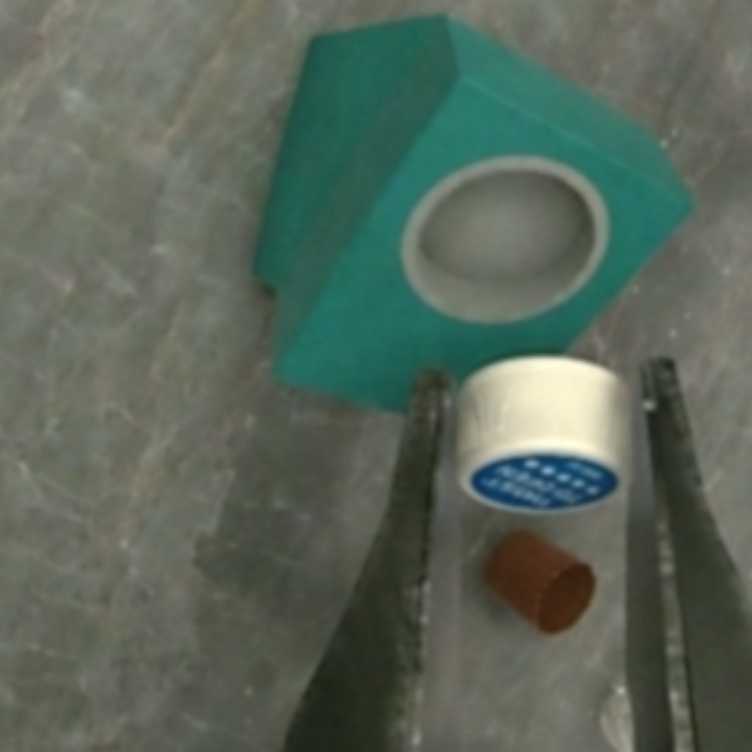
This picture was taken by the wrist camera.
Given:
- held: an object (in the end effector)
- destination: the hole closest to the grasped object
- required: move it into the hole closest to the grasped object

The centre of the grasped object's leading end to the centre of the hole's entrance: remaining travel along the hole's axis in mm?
24.6 mm

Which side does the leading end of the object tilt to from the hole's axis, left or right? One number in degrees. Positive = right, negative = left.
13.9

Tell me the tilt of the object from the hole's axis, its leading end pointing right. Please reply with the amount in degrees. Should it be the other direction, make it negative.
13.9

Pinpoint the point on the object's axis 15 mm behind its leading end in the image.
[544, 481]

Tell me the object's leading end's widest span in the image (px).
174 px

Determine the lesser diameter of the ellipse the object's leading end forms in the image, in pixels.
83 px

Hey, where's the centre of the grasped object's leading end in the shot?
[544, 402]

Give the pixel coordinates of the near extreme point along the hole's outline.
[487, 172]

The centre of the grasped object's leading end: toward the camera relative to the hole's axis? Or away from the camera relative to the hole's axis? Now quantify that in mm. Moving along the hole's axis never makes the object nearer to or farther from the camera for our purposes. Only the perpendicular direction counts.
away, 16.1 mm

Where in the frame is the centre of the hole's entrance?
[507, 246]

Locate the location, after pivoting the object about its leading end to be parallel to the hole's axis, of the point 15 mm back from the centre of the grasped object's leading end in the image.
[563, 471]

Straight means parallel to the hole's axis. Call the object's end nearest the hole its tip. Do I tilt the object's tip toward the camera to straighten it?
No.

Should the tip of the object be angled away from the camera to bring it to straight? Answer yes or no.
yes

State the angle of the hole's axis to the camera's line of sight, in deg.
39.5°

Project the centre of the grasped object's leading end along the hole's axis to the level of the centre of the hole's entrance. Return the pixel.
[518, 308]

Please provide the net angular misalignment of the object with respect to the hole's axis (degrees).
16.6°
